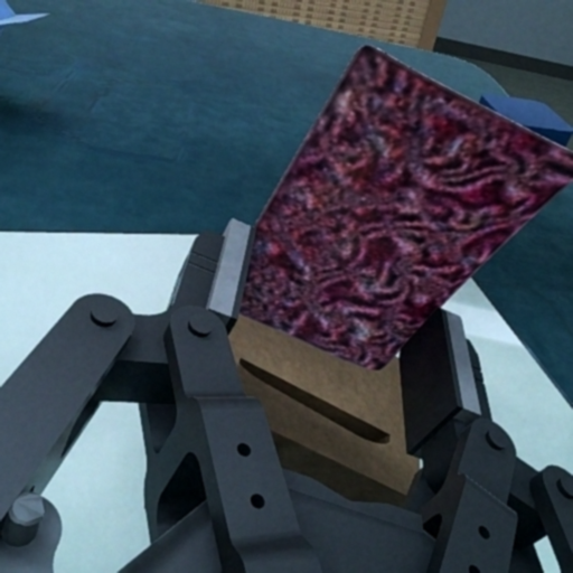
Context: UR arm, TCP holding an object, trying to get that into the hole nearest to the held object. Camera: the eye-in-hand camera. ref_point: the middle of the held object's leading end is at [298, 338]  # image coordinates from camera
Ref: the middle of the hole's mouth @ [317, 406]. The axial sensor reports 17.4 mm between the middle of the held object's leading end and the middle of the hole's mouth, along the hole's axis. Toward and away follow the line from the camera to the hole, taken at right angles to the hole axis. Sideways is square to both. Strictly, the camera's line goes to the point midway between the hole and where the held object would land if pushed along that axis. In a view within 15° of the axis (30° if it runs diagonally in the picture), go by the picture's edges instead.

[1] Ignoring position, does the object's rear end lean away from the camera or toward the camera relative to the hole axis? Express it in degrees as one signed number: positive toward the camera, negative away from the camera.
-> 4
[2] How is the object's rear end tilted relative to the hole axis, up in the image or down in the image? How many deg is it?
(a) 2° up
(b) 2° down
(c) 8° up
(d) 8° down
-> c
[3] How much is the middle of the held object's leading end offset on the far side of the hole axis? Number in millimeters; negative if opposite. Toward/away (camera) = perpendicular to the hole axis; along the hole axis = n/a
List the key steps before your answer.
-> Leading end at [298, 338], hole at [317, 406]
Gap along the axis ≈ 17.4 mm
Pushed straight in, it lands at [267, 363]
Its miss has a component of 15.6 px toward the camera
Scale that way ≈ 2.26 px/mm
Offset = 15.6 / 2.26 = 6.9 mm
Answer: -6.9
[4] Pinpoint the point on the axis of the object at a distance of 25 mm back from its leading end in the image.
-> [338, 289]
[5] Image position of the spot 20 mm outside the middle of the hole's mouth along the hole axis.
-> [356, 380]
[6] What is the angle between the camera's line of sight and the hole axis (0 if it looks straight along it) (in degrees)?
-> 45°
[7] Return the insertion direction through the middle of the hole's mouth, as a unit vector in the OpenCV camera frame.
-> [-0.55, 0.52, 0.65]
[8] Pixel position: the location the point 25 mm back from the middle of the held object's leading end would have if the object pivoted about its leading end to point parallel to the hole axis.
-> [350, 296]
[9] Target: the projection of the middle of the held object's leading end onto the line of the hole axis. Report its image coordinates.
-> [351, 383]
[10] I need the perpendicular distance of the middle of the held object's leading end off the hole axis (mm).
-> 21.3 mm
